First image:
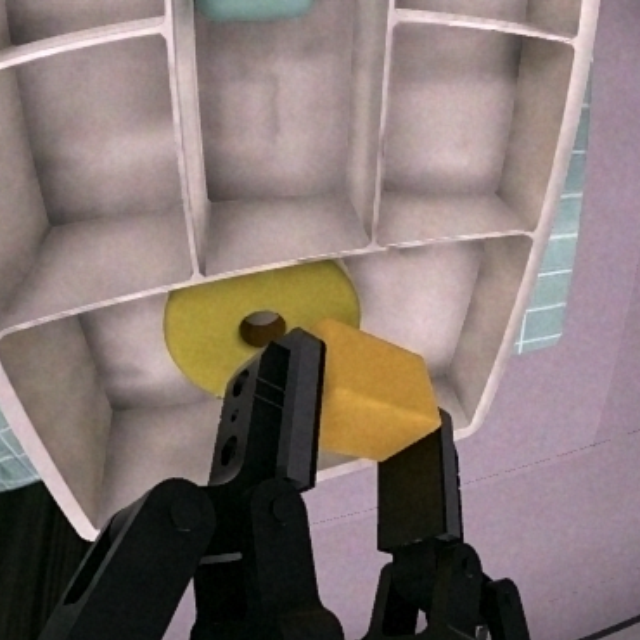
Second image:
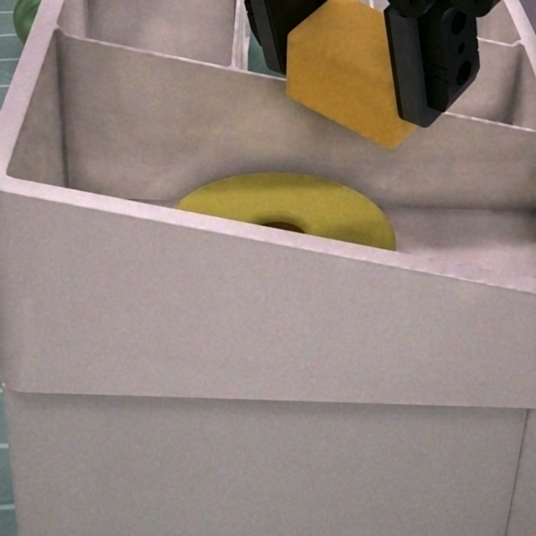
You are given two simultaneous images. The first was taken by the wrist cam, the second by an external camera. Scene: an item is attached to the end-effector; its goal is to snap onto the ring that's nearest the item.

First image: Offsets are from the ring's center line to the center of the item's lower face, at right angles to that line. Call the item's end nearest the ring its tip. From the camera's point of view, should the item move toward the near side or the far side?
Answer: Toward the far side.

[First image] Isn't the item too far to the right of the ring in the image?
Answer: Yes

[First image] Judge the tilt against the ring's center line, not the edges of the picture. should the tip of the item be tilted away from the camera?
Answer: yes

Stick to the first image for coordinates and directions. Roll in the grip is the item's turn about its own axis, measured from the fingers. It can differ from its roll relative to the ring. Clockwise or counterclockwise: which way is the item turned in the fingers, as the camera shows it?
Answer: counterclockwise

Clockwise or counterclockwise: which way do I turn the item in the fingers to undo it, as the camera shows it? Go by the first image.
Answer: clockwise
